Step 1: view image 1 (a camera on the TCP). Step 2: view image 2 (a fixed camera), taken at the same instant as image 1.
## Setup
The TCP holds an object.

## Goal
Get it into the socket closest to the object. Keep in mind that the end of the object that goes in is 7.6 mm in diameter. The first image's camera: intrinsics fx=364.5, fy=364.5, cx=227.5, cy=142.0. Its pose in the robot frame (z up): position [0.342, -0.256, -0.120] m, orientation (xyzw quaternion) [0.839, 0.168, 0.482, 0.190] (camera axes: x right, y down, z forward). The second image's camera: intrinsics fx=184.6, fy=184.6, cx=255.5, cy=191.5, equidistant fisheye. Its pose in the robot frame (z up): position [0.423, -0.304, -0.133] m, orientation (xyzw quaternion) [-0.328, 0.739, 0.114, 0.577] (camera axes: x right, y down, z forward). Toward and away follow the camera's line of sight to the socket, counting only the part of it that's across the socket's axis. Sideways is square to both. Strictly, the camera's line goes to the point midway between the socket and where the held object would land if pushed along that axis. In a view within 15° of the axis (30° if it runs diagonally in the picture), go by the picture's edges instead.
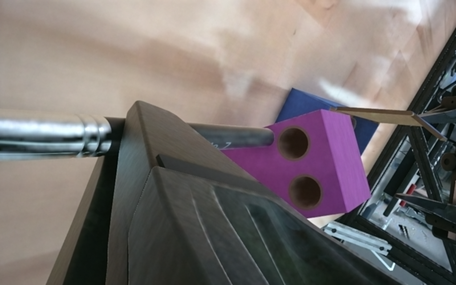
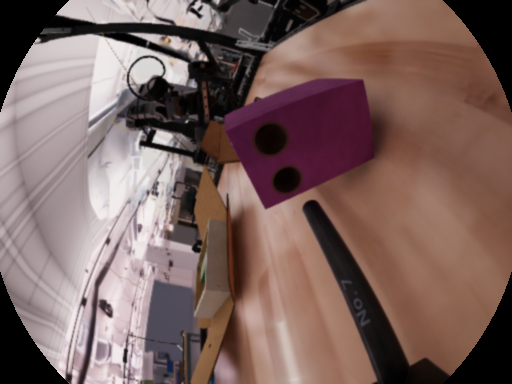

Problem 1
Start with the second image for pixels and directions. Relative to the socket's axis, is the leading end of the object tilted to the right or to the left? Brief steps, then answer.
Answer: Leading end at [308, 204]
50 mm back along its center line: [374, 329]
If it were straight, that would be at [379, 326]
The difference has a component of 5.7 px to the left
At about 4.31 px/mm, that's 5.7 / 4.31 = 1.3 mm
Its tail end leans asin(1.3 / 50) = 1° that way, so its leading end points to the right
Answer: Right
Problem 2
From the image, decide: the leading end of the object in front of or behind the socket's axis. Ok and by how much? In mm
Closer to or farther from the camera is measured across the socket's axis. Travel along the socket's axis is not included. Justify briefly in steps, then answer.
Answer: The second image: leading end at [308, 204], socket at [287, 180]
The first image: leading end at [268, 137], socket at [293, 143]
Let g be the gap along the axis, d the offset away from the second image's camera, and s the offset to the right in the second image
s ≈ 2.0 mm
In the second image it looks 12.6 mm out along the axis: 0.56 g + 0.83 d - 0.02 s = 12.6
In the first image it looks -2.5 mm across the axis (down is positive): -0.91 d + 0.41 s = -2.5
Solving: g = 17.2 mm, d = 3.6 mm
Answer: Behind, 3.6 mm
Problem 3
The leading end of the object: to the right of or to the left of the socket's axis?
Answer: Right
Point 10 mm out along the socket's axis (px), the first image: [283, 143]
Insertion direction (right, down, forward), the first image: [0.53, -0.01, 0.85]
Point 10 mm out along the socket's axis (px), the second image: [294, 191]
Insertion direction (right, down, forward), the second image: [-0.16, -0.52, 0.84]
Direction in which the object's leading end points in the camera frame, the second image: [-0.13, -0.53, 0.84]
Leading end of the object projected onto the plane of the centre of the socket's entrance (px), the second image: [294, 183]
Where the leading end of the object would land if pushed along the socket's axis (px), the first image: [285, 137]
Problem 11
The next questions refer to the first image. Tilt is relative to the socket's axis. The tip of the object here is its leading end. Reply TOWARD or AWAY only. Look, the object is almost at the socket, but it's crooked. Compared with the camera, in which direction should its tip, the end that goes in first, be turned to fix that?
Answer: TOWARD
